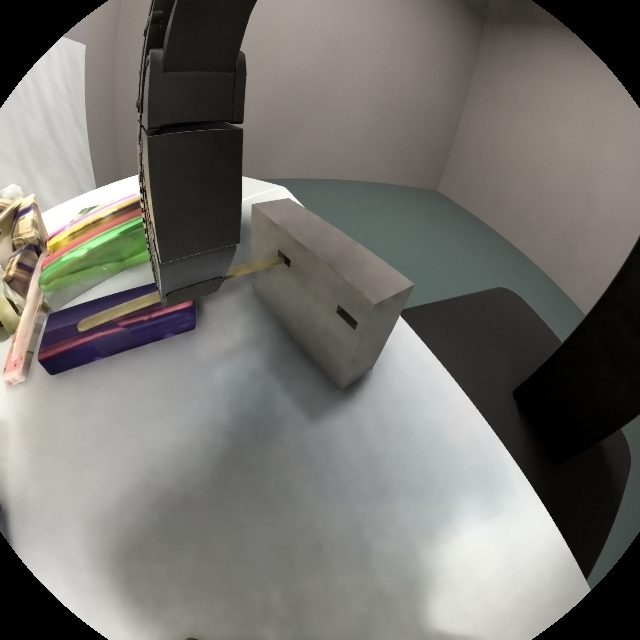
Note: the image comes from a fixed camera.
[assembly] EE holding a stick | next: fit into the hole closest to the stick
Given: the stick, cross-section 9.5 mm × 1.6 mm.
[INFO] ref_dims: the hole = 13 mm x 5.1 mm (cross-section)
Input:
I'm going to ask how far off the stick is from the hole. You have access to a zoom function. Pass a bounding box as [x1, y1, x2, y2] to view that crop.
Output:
[220, 230, 320, 330]
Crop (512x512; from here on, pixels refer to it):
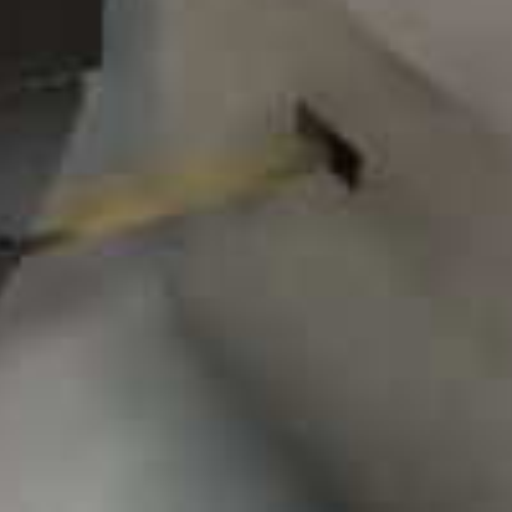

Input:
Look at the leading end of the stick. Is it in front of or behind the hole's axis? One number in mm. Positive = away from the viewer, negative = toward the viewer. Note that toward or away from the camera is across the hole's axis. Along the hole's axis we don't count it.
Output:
0
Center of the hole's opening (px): [327, 145]
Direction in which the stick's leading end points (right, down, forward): [0.78, -0.33, 0.54]
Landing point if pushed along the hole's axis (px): [327, 145]
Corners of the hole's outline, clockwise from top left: [297, 97], [361, 155], [358, 195], [295, 136]
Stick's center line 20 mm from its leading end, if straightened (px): [151, 199]
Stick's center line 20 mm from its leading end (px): [151, 192]

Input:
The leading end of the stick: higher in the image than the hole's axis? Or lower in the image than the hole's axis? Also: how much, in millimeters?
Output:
0 mm
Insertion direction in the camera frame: [0.78, -0.36, 0.51]

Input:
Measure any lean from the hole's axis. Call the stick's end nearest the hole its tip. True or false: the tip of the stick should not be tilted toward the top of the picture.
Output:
False

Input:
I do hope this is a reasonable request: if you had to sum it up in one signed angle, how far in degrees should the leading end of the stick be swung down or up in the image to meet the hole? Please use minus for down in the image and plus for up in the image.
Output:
+2°
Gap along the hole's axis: 1 mm
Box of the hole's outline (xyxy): [295, 97, 361, 195]
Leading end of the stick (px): [320, 147]
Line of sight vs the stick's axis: 61 degrees
